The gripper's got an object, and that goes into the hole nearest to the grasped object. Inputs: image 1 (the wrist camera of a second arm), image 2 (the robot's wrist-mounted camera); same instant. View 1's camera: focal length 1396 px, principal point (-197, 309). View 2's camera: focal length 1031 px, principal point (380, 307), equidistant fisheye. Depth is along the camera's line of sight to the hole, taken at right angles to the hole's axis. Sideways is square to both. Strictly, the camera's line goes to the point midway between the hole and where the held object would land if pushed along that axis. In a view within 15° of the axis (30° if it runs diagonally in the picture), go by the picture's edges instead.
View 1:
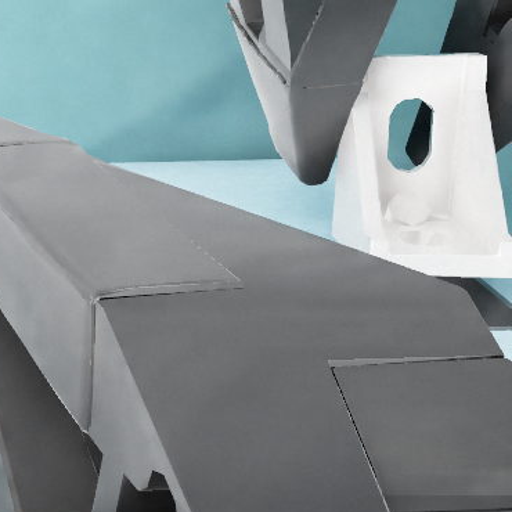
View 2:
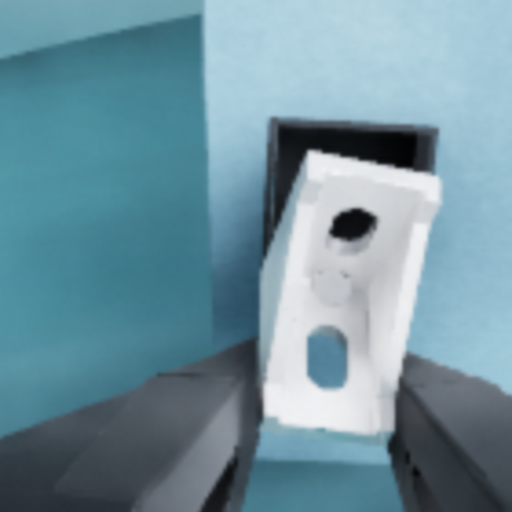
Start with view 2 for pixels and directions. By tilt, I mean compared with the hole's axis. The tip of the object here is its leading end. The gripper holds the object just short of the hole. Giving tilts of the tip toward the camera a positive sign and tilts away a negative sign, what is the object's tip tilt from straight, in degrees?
+8°
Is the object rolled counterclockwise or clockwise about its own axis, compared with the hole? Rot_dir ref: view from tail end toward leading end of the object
Clockwise
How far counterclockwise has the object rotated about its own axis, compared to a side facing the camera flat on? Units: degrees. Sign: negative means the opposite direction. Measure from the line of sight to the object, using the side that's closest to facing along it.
-15
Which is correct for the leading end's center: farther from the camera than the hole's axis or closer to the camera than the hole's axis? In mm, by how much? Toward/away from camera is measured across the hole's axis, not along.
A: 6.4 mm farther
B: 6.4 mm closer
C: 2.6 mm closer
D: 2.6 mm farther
C
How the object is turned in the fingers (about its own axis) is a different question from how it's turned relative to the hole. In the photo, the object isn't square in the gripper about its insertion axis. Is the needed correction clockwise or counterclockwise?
Counterclockwise
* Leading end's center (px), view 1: (419, 255)
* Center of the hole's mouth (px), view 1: (406, 287)
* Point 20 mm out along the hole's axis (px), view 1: (426, 156)
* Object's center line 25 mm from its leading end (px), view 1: (432, 80)
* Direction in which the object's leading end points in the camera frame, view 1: [0.03, 0.97, 0.25]
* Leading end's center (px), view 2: (347, 224)
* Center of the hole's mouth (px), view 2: (346, 210)
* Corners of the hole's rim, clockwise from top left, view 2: (271, 125), (435, 134), (411, 284), (268, 277)
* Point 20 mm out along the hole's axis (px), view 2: (345, 309)
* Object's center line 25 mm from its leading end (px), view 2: (347, 374)
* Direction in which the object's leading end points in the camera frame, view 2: [-0.02, -0.83, 0.56]
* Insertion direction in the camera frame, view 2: [-0.02, -0.75, 0.67]
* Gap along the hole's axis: 5.9 mm
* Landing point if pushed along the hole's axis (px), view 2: (347, 197)
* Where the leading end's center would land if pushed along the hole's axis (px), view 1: (413, 293)
